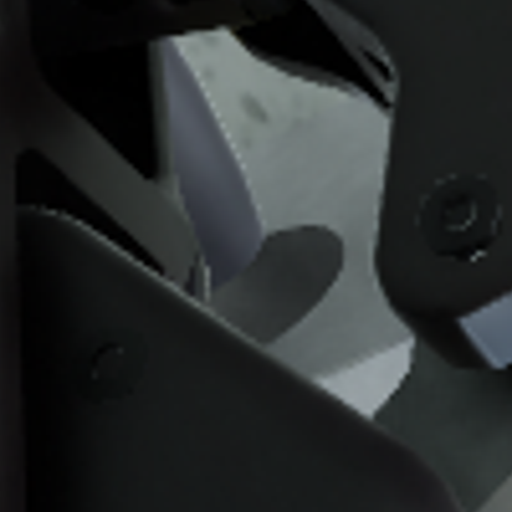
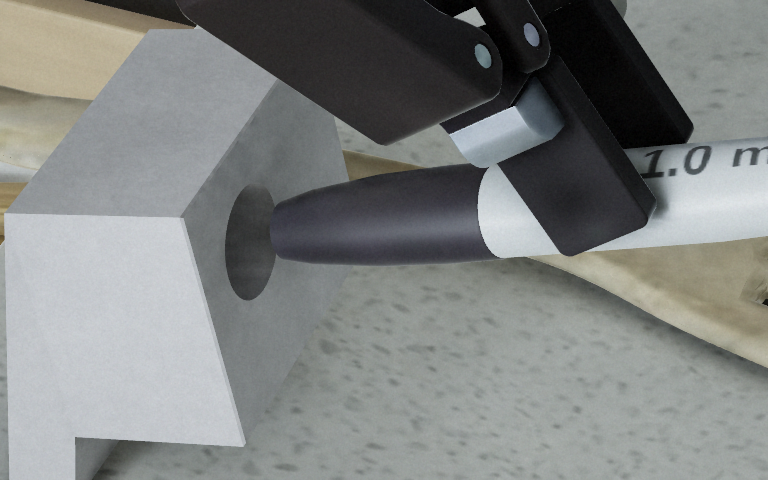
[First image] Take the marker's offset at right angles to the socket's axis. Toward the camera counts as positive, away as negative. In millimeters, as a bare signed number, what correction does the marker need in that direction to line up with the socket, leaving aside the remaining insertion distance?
-4
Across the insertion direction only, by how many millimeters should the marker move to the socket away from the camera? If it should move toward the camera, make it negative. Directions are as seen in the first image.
+4 mm
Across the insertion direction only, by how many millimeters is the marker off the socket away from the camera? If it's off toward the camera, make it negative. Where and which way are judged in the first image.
-4 mm
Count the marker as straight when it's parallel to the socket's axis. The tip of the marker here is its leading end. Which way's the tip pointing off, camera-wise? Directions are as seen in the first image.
Away from the camera.
